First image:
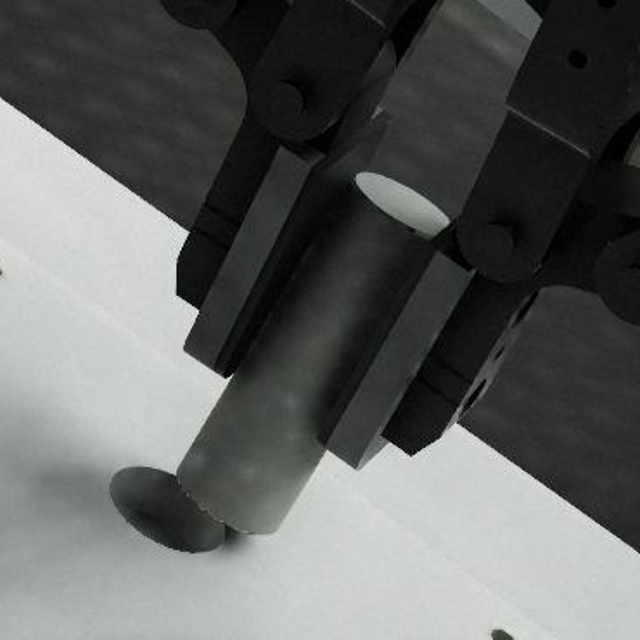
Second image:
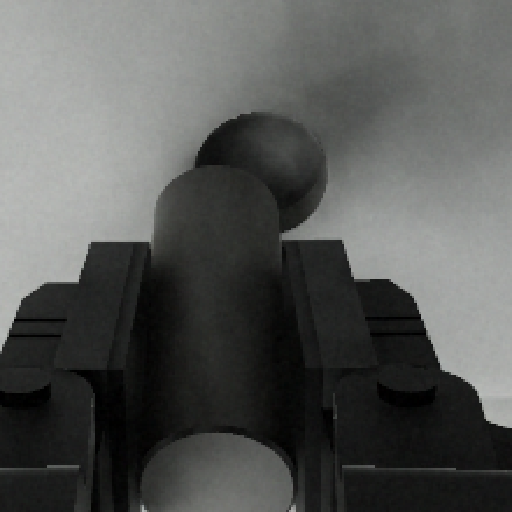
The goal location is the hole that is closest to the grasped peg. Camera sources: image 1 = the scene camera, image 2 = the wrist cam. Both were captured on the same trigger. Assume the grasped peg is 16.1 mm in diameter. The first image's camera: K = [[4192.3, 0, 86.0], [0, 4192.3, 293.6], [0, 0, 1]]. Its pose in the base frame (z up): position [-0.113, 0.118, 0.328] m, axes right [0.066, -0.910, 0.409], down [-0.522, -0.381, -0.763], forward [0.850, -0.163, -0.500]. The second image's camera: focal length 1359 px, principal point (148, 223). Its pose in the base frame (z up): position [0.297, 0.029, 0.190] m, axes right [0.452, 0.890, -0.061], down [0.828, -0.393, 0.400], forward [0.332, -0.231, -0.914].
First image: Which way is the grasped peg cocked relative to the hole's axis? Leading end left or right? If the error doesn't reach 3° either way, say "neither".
neither

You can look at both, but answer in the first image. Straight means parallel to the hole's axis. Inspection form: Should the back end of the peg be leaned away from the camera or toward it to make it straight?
The back end should be leaned 10° toward the camera.

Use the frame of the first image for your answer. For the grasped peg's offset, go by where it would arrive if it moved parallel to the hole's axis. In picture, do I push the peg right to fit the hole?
No

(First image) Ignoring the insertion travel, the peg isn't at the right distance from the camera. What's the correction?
Bring it closer to the camera.

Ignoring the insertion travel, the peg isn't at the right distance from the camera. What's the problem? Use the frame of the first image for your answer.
It's too far from the camera.
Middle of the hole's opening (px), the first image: (167, 508)
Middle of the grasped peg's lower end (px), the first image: (226, 501)
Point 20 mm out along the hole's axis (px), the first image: (230, 398)
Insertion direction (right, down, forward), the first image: [-0.41, 0.76, 0.50]
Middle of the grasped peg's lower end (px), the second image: (216, 216)
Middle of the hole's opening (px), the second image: (260, 175)
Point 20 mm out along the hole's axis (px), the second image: (263, 239)
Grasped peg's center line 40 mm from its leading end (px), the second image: (216, 426)
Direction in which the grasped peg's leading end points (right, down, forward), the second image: [0.04, -0.55, 0.83]
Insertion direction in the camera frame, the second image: [0.06, -0.40, 0.91]
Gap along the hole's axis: 3.8 mm
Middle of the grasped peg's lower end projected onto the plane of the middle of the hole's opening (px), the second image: (216, 204)
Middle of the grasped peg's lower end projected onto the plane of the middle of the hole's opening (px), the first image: (214, 522)

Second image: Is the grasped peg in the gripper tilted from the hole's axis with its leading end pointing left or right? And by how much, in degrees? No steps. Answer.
Left, 1°
